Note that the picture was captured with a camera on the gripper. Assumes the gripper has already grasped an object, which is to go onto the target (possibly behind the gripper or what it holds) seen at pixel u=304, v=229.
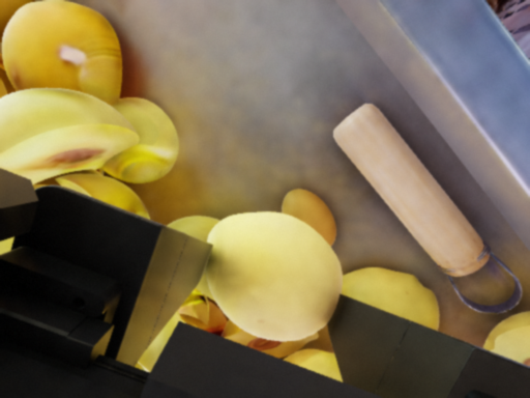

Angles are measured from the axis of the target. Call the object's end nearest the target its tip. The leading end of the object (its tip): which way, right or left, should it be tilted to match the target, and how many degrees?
Right, 12°
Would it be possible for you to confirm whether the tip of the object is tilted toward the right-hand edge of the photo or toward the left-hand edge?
It is tilted toward the left-hand edge.
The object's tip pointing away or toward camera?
toward
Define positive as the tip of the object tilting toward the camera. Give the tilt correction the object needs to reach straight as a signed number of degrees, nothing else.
-8
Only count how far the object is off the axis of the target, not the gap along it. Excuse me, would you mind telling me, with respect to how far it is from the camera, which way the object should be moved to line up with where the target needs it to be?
Nearer the camera
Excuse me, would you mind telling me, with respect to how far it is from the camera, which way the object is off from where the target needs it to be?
Too far from the camera
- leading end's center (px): (273, 269)
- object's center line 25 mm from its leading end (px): (265, 315)
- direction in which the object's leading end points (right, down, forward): [0.15, -0.54, 0.83]
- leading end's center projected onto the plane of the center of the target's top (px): (290, 235)
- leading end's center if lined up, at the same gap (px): (289, 263)
